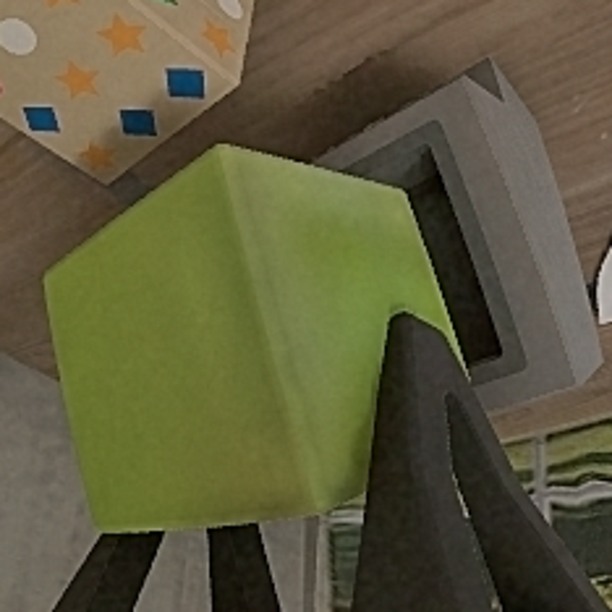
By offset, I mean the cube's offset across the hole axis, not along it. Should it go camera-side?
No.

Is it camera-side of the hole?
Yes.

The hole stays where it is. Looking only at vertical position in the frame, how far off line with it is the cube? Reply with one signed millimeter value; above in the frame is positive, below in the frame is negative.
-13.3 mm

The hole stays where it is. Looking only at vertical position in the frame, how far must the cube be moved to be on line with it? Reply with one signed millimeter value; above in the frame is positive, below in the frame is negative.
+13.3 mm

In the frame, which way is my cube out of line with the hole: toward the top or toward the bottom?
bottom

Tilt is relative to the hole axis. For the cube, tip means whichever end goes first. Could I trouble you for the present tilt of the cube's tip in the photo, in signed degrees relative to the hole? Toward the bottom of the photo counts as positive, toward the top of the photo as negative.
+2°
